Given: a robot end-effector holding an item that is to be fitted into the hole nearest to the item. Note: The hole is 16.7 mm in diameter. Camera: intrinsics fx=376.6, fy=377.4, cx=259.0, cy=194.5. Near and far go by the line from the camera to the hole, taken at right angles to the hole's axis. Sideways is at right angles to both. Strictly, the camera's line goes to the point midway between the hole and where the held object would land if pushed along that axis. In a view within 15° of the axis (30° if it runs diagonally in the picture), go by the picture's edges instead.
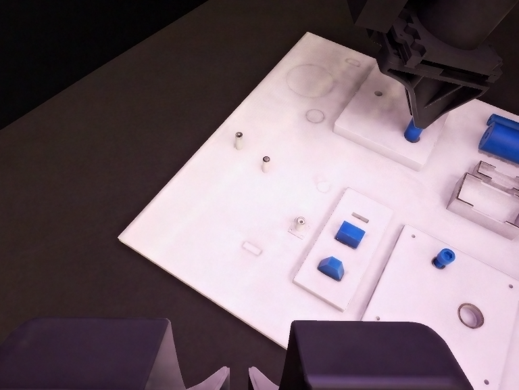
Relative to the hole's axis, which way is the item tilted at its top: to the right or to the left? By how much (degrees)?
0.0°
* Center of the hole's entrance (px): (412, 136)
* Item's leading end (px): (411, 135)
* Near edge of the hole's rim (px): (409, 141)
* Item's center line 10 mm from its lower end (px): (414, 129)
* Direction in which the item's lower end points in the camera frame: [-0.04, 0.54, 0.84]
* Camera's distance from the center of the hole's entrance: 45.4 cm
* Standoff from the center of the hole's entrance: 1.8 mm
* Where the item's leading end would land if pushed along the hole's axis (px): (410, 136)
